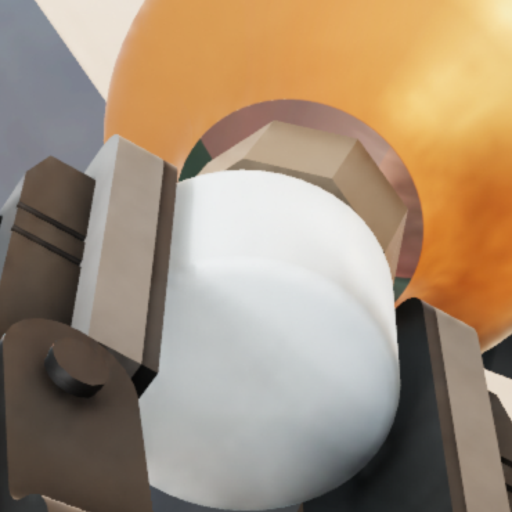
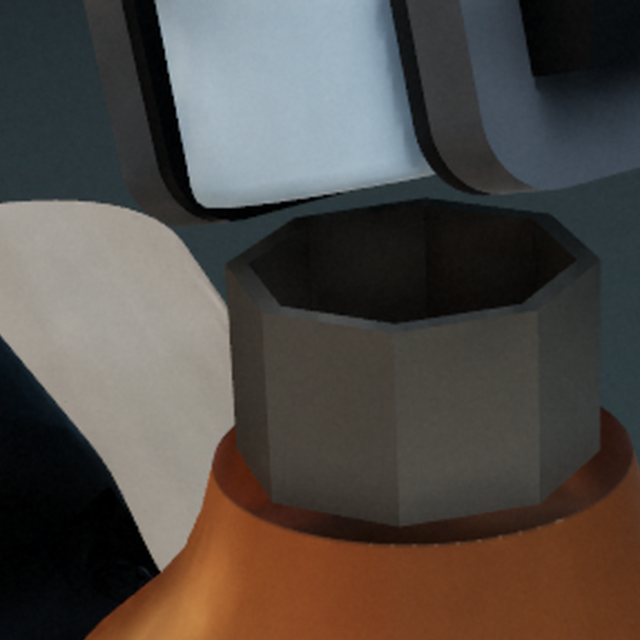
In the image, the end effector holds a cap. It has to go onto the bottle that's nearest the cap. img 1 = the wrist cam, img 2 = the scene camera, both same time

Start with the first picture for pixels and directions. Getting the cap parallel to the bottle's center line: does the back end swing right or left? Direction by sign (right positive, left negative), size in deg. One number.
-14
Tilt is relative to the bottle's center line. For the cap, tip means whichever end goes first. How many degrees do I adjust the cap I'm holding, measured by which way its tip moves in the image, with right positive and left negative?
14°
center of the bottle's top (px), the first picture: (270, 268)
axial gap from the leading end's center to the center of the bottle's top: 6.7 mm
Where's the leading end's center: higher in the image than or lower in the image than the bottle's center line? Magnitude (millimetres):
0.1 mm higher
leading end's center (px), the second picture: (422, 164)
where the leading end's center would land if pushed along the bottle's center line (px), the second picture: (424, 262)
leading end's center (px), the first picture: (245, 290)
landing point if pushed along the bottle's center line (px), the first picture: (261, 266)
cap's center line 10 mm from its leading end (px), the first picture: (242, 349)
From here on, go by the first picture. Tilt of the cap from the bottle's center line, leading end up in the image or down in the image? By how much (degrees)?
11° up
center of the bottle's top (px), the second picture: (410, 260)
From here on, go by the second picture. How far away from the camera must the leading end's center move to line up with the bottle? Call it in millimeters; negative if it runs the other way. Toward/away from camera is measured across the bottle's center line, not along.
0.4
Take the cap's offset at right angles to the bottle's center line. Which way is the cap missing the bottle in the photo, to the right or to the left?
It's missing it to the right.
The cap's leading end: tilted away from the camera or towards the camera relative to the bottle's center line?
towards
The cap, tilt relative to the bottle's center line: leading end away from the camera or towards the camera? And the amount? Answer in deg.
16° towards
